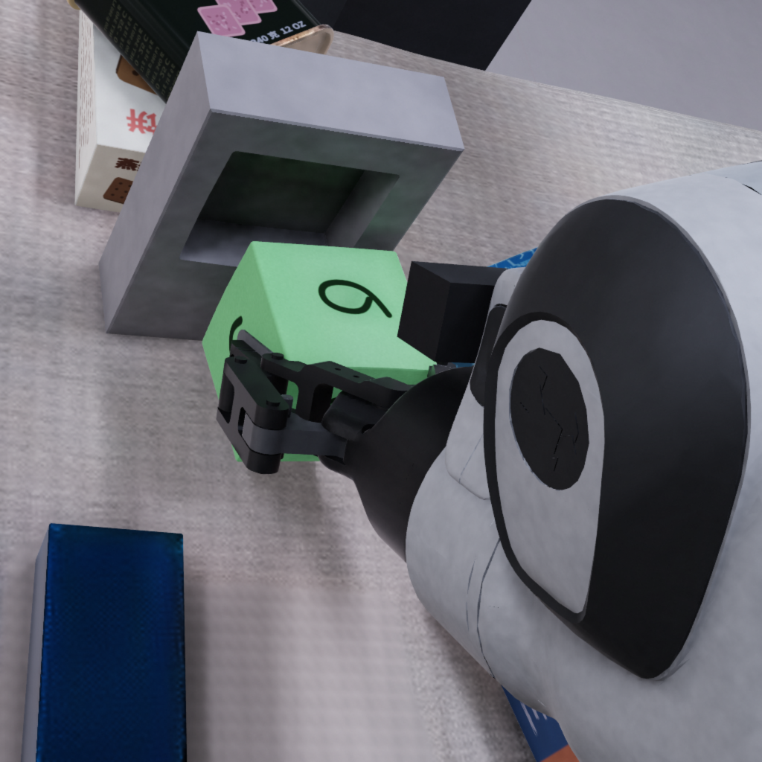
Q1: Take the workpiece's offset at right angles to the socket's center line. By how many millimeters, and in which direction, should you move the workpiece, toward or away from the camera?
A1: 39 mm toward the camera

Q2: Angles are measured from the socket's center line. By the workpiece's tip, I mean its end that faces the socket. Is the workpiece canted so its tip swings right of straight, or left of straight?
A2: Left

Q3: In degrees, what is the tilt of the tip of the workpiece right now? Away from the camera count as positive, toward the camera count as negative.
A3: +4.2°

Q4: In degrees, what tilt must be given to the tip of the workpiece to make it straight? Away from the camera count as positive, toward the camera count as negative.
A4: -4.2°
